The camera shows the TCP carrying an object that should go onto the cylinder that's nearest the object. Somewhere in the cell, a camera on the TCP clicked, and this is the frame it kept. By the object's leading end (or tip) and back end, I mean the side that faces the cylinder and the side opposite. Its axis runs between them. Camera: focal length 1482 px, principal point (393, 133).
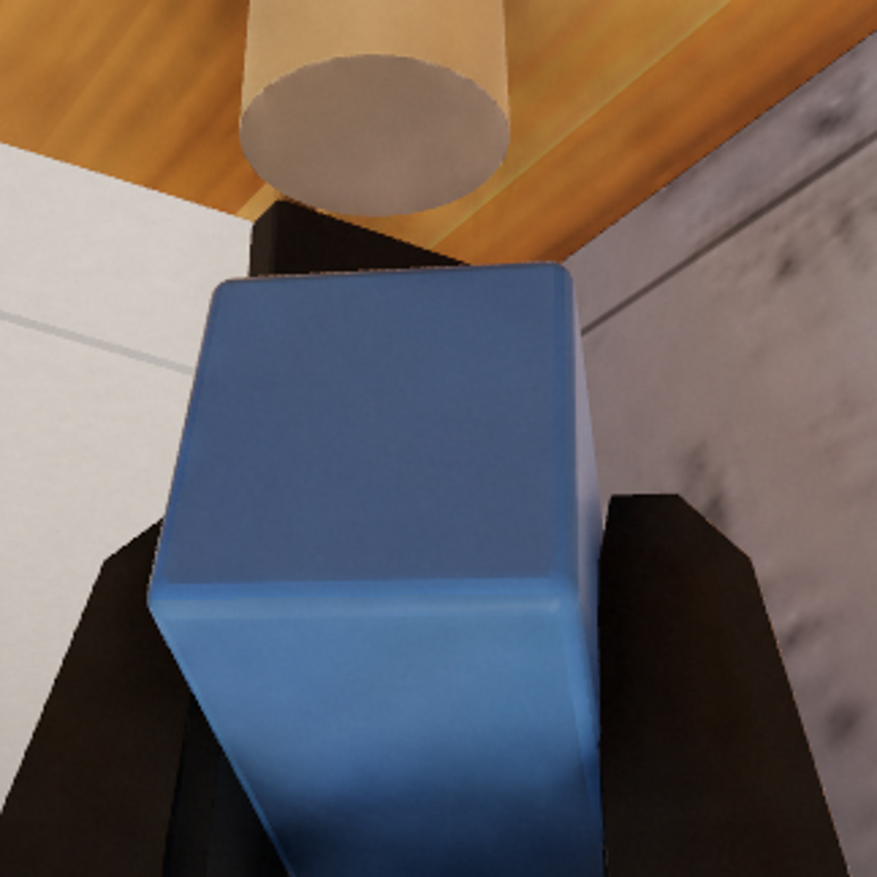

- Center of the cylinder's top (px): (374, 142)
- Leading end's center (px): (441, 487)
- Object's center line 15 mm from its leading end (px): (431, 638)
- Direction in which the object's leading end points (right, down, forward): [0.08, -0.66, 0.74]
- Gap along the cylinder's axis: 37.5 mm
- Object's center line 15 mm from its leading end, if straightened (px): (444, 654)
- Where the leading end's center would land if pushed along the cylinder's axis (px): (435, 152)
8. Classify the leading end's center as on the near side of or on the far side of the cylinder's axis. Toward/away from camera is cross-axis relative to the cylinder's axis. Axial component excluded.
Far side
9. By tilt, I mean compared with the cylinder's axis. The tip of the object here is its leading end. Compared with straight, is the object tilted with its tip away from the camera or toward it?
It's tilted with its tip away from the camera.
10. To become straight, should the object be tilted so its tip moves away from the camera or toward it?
It should be tilted so its tip moves toward the camera.
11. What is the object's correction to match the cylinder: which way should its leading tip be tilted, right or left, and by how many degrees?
Left, 4 degrees
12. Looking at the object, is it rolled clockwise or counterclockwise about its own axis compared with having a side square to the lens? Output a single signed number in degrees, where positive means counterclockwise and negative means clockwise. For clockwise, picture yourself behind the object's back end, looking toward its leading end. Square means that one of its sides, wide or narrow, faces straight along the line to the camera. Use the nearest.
10
